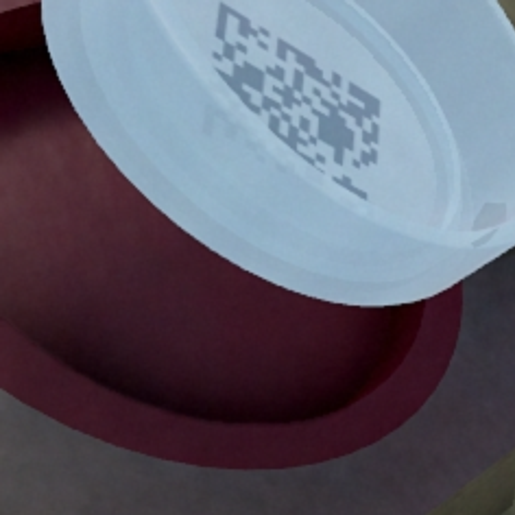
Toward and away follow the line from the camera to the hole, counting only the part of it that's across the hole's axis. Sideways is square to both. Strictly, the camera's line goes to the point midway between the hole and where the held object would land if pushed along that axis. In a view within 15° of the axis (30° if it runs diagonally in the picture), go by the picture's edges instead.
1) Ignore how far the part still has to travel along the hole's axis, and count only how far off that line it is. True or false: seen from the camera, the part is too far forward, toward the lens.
False

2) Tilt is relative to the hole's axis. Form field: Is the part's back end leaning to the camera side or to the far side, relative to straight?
The back end leans 8° to the far side.

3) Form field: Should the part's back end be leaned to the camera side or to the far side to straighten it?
The back end should be leaned 8° to the camera side.

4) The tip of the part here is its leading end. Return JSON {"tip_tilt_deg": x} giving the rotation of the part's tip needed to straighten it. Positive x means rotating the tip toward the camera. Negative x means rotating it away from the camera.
{"tip_tilt_deg": -8}
